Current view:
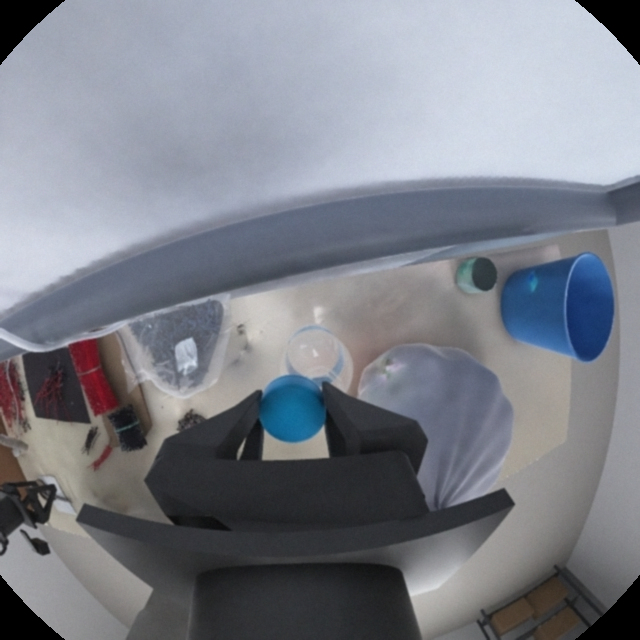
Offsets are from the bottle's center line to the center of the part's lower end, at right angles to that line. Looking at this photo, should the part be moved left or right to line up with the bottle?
It should be moved right.
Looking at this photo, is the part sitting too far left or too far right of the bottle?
It's sitting too far left.
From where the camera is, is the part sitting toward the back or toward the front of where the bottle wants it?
front
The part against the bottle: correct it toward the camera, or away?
away
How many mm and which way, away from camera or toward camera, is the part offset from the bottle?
7.0 mm toward the camera.
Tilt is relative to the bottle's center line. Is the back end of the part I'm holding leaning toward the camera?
No.
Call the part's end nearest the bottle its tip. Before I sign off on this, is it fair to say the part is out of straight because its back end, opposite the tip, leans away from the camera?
Yes
